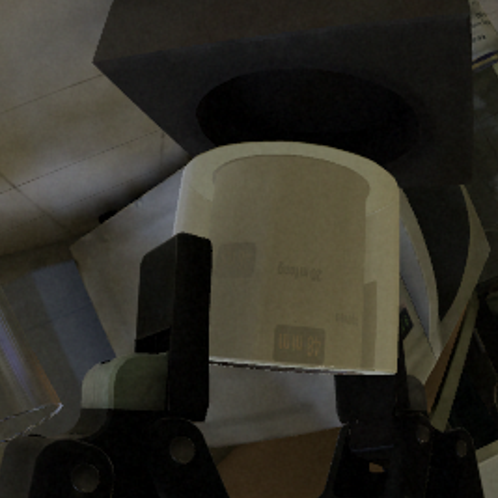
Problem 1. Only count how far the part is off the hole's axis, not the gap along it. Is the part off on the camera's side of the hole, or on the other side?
the other side
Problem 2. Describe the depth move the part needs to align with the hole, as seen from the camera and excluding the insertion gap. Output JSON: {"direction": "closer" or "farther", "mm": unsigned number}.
{"direction": "closer", "mm": 8}
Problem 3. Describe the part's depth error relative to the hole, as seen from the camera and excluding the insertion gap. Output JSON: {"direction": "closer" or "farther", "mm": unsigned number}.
{"direction": "farther", "mm": 8}
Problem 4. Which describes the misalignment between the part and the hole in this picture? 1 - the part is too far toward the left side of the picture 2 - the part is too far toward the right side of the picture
1
